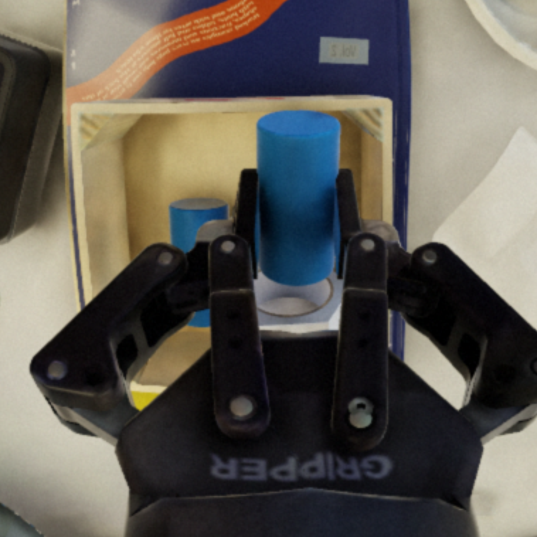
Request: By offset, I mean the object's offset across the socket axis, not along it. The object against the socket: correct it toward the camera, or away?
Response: away
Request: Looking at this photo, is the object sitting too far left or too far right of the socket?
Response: It's sitting too far right.
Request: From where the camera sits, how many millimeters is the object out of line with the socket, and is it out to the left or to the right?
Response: 3.4 mm, to the right
